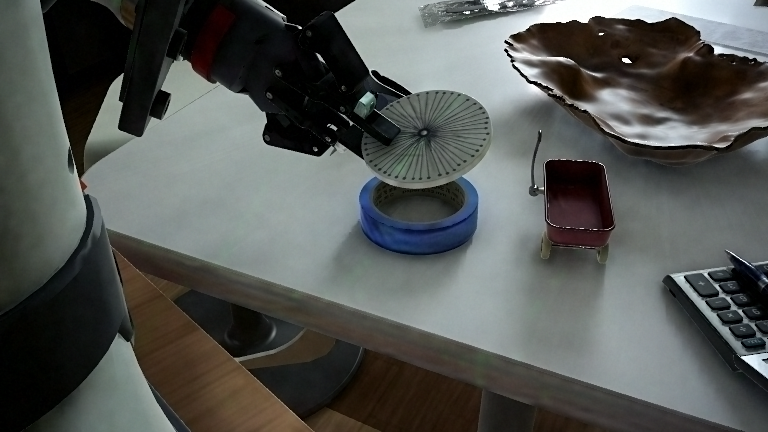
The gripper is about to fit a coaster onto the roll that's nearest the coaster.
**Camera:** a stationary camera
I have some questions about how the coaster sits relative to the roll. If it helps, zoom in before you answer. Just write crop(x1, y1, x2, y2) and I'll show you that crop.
crop(290, 50, 530, 290)
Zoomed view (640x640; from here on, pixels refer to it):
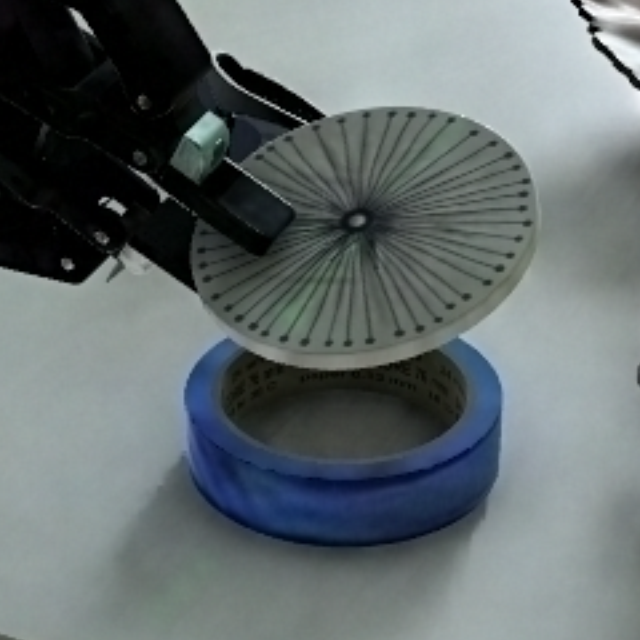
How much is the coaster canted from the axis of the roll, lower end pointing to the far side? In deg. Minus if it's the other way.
16
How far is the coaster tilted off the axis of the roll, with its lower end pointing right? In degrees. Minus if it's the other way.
11
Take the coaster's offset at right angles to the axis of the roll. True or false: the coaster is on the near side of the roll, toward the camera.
False
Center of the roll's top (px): (343, 389)
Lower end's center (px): (365, 241)
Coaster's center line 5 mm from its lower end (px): (362, 229)
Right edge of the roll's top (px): (503, 389)
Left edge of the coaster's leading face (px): (197, 265)
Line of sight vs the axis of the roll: 57°
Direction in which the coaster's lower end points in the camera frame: [0.23, 0.63, 0.74]
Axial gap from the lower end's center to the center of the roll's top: 45 mm
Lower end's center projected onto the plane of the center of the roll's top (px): (364, 371)
